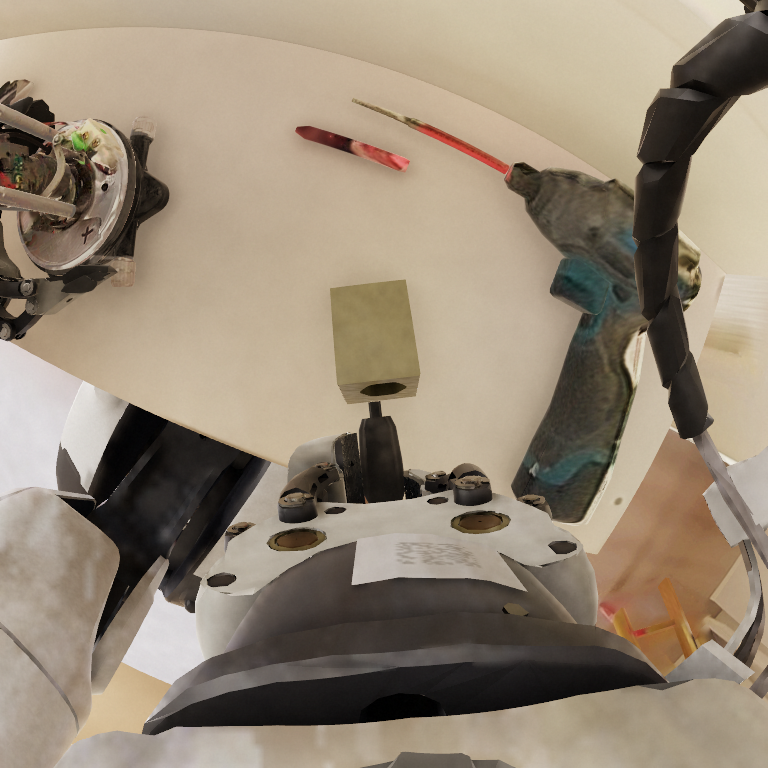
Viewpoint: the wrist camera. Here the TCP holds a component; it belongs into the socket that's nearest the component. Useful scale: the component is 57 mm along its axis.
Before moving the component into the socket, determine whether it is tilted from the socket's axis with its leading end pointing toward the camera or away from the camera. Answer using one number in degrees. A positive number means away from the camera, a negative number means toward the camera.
-12
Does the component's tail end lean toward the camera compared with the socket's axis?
No
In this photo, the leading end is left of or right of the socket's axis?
Left
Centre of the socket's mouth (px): [383, 389]
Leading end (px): [374, 401]
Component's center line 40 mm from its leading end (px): [384, 489]
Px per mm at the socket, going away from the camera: 0.6
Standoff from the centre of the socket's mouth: 0.0047 m
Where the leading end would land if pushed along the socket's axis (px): [373, 391]
